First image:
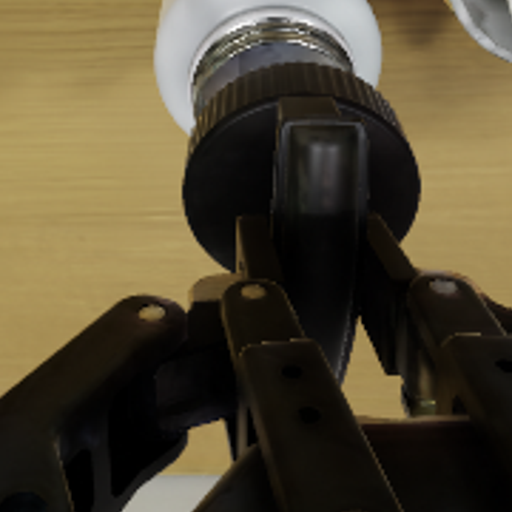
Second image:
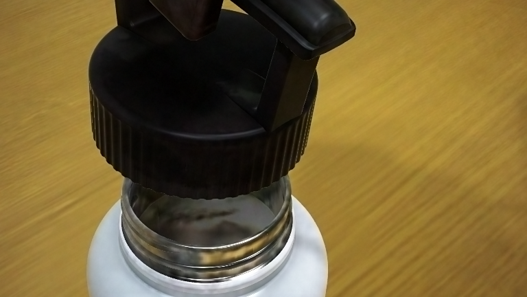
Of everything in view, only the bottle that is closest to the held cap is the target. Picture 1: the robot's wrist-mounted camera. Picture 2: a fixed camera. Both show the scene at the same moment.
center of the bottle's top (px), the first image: (276, 114)
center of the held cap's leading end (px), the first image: (294, 159)
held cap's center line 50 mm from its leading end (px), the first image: (309, 265)
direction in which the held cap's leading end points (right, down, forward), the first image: [0.05, -0.47, 0.88]
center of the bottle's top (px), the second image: (207, 184)
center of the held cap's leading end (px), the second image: (201, 124)
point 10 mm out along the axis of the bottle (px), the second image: (207, 163)
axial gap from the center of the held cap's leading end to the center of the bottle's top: 28.6 mm
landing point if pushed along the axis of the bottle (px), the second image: (201, 189)
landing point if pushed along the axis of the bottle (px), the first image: (285, 113)
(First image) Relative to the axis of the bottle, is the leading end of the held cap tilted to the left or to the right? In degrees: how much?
right, 1 deg
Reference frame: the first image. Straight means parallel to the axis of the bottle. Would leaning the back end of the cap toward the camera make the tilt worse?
Yes
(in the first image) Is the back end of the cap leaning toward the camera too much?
Yes
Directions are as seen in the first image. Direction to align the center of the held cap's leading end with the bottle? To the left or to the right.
left
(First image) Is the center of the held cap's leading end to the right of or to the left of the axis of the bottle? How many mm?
right, 3.1 mm
